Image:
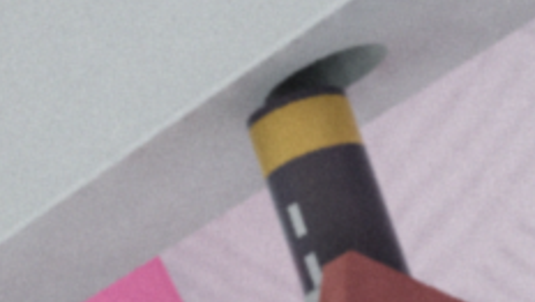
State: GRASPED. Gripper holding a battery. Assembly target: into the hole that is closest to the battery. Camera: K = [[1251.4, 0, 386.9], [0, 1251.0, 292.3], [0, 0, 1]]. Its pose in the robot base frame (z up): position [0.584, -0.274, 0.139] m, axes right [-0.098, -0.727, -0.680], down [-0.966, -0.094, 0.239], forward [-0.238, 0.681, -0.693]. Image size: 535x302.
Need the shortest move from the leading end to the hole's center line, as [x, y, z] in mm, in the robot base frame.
[0.3, -0.5, -5.0]
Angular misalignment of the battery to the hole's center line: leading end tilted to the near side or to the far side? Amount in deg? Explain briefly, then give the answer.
Leading end at [295, 107]
10 mm back along its center line: [328, 200]
If it were straight, that would be at [338, 198]
The difference has a component of 1.3 px to the near side
At about 1.95 px/mm, that's 1.3 / 1.95 = 0.7 mm
Its tail end leans asin(0.7 / 10) = 4° that way, so its leading end points to the far side
So: 4° to the far side
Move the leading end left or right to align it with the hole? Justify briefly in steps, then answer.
Leading end at [295, 107], hole at [325, 78]
Gap along the axis ≈ 2.2 mm
Pushed straight in, it lands at [286, 87]
Its miss has a component of 39.7 px left
Scale that way ≈ 10.08 px/mm
Offset = 39.7 / 10.08 = 3.9 mm
So: Right
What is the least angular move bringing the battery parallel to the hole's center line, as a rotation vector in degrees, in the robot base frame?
[3, -6, 1]
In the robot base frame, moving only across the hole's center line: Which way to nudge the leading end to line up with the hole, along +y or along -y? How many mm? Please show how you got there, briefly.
Move right ≈ 3.9 mm, along [0.32, -0.63, -0.71]
Move to the far side ≈ 3.1 mm, along [-0.33, 0.63, -0.71]
y: 3.9 × -0.63 + 3.1 × 0.63 = -0.5 mm
So: 0.5 mm -y
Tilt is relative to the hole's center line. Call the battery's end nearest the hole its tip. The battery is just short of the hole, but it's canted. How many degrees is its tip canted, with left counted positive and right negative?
-5°
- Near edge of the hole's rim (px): [318, 59]
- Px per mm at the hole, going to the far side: 2.8
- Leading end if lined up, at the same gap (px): [334, 97]
